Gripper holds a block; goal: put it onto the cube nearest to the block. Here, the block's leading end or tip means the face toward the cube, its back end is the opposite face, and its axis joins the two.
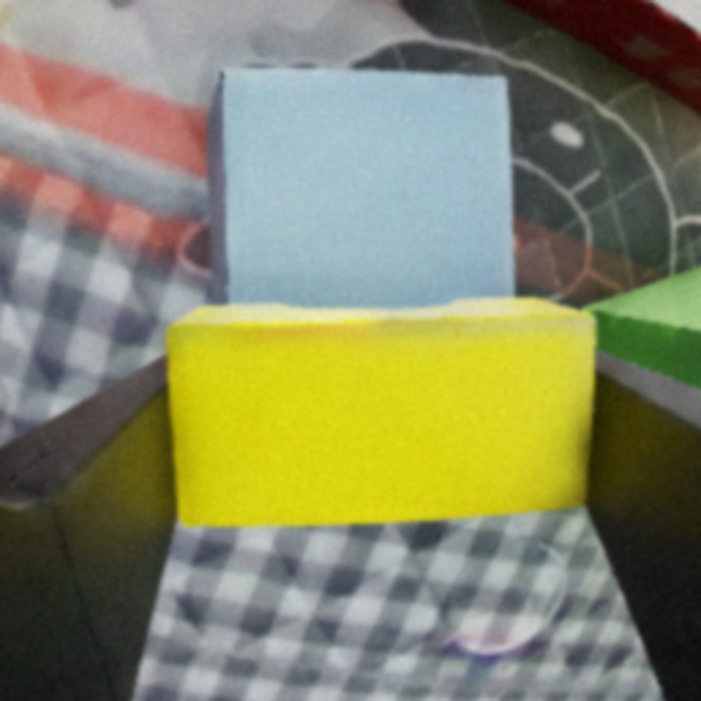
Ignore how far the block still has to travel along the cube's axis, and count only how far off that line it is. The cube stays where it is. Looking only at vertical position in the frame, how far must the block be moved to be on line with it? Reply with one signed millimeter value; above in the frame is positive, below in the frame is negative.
+28 mm
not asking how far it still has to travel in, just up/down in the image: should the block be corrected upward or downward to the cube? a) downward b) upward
b
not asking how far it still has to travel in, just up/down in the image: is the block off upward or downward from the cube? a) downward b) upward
a
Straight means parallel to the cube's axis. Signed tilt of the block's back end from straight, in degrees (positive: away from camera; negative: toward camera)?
-11°
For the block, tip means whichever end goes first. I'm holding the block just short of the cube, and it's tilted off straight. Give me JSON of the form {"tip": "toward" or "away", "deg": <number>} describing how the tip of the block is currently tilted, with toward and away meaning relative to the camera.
{"tip": "away", "deg": 11}
